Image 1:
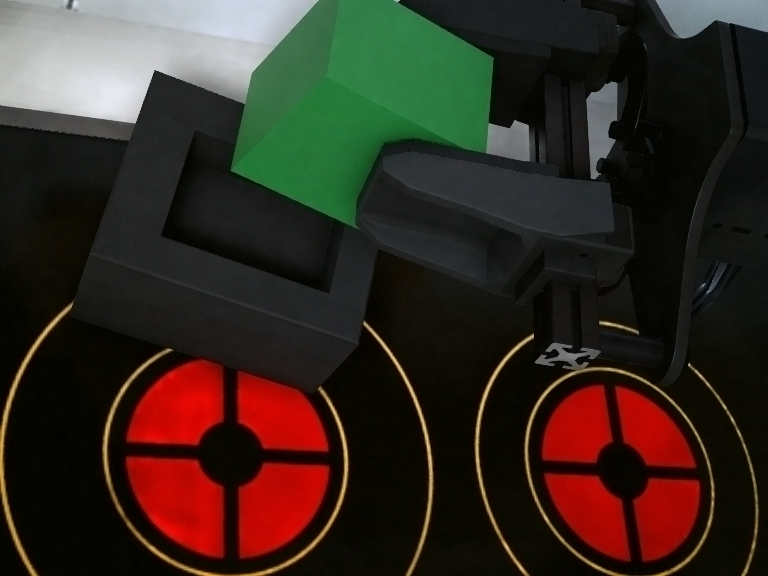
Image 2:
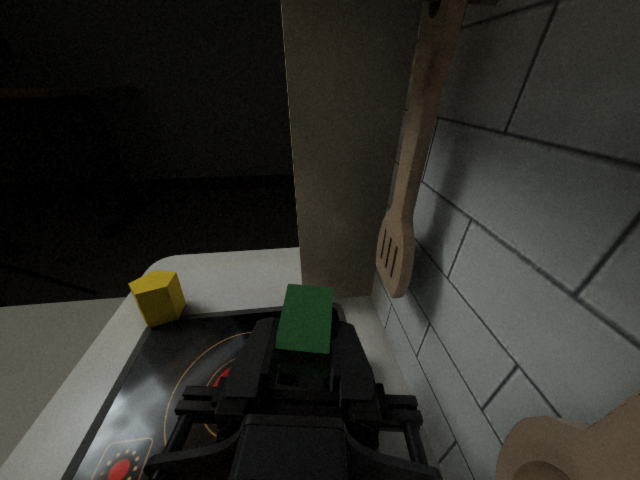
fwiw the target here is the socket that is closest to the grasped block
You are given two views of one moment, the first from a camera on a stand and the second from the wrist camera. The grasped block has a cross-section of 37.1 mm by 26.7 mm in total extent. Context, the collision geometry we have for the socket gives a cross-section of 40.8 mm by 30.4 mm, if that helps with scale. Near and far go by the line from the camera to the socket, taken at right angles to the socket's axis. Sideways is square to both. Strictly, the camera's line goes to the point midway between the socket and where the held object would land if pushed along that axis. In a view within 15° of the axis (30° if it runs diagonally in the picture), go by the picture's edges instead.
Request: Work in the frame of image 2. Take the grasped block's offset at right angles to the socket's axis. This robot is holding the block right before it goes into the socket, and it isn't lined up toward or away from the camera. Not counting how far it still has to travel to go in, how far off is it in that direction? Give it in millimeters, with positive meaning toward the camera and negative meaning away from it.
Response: +5.6 mm
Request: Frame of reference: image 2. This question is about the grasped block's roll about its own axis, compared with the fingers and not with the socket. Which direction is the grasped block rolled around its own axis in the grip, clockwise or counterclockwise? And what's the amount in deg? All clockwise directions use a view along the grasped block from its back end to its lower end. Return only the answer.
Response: 3.6 degrees clockwise
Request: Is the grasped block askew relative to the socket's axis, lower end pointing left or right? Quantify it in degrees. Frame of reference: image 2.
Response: 0.7 degrees right
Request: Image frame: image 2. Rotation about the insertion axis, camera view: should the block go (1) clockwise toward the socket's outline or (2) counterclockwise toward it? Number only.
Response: 1
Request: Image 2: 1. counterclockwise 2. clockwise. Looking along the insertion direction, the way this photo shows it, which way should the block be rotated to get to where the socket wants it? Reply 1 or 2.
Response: 2
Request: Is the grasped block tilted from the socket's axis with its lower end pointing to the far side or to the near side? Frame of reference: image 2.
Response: far side
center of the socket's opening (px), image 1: (261, 210)
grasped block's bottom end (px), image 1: (315, 156)
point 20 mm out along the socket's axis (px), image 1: (286, 168)
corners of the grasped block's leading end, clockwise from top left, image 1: (251, 72), (390, 143), (377, 238), (230, 170)
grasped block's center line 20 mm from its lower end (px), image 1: (364, 112)
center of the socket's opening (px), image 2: (305, 357)
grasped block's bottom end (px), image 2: (308, 344)
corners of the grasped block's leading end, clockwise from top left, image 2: (292, 315), (330, 318), (326, 378), (281, 373)
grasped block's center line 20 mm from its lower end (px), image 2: (307, 330)
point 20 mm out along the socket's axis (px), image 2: (304, 339)
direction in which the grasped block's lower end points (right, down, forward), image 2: [-0.01, 0.70, 0.71]
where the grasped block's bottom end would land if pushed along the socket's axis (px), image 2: (309, 364)
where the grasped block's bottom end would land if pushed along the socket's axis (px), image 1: (284, 206)
